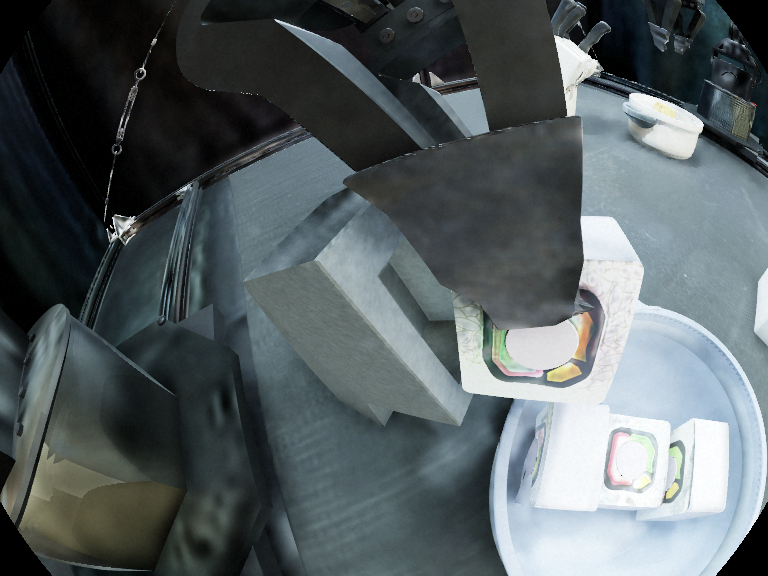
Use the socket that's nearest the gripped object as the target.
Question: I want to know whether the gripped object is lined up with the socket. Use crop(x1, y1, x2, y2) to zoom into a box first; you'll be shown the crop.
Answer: crop(270, 80, 690, 500)
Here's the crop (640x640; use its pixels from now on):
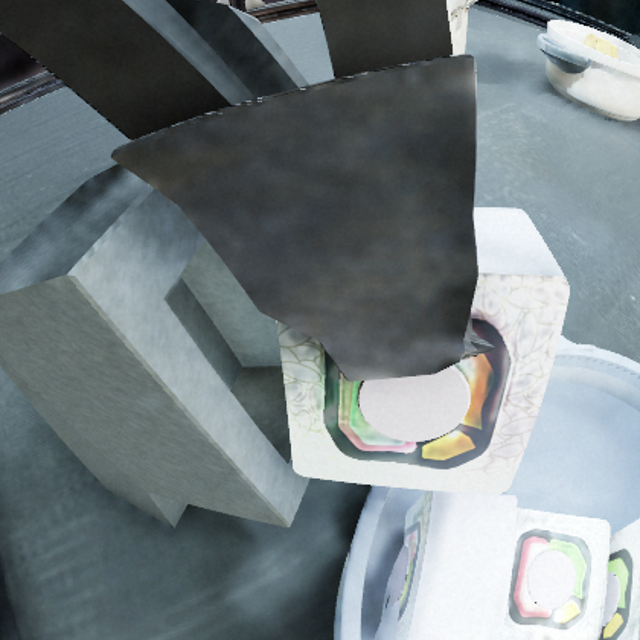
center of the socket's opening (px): (264, 339)
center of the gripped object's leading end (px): (300, 346)
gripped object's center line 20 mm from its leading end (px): (424, 353)
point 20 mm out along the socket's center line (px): (376, 332)
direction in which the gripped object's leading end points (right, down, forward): [-0.88, -0.03, 0.48]
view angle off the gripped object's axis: 77°
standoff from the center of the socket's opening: 6.4 mm
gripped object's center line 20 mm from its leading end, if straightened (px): (420, 339)
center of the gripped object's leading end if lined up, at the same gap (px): (297, 337)
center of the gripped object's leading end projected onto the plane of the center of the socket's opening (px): (268, 348)
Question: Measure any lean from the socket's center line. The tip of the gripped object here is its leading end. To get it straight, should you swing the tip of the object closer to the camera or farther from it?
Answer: farther
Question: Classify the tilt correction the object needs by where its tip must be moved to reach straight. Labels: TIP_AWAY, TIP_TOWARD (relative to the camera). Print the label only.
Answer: TIP_AWAY
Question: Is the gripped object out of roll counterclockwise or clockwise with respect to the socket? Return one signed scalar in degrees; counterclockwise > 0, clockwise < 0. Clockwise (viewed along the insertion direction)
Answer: -12
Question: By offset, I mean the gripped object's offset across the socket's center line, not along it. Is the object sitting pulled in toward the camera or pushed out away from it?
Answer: Pushed out away from the camera, 0.9 mm.
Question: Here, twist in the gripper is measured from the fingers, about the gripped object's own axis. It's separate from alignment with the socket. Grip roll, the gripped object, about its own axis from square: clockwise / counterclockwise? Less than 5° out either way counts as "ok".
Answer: counterclockwise
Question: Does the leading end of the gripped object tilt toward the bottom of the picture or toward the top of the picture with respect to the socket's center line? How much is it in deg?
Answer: 6° up
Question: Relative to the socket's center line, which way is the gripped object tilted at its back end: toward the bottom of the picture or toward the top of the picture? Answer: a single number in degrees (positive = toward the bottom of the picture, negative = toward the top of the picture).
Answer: +6
